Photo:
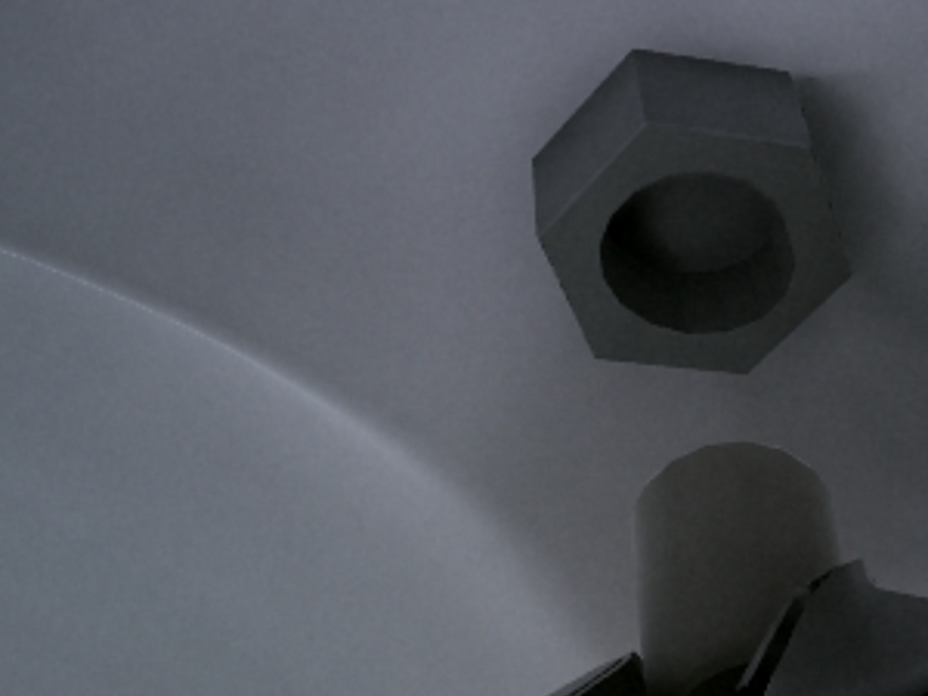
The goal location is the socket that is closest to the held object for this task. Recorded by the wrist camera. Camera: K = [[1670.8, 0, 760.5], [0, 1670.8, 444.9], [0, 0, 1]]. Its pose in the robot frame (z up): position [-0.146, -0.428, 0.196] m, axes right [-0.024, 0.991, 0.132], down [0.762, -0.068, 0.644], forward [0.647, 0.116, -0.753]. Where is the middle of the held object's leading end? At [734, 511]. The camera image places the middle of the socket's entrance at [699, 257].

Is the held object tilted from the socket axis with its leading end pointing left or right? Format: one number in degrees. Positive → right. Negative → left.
0

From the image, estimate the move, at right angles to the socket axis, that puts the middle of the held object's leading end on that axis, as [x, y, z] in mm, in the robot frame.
[-12.3, -0.4, 0.0]

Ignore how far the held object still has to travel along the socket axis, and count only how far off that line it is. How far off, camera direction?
12.2 mm too far from the camera.

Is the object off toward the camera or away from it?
away

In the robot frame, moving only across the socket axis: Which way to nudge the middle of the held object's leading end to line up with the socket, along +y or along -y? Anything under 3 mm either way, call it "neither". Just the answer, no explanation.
neither

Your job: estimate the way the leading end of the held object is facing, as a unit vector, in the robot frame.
[-0.01, 0.00, -1.00]

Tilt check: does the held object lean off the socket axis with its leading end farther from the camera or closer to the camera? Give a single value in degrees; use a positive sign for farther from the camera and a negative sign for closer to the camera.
-1

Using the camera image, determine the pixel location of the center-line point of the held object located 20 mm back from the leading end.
[756, 637]

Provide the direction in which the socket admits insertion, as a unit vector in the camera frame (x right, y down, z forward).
[-0.13, -0.64, 0.75]

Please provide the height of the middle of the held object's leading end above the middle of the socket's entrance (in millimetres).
34.6 mm
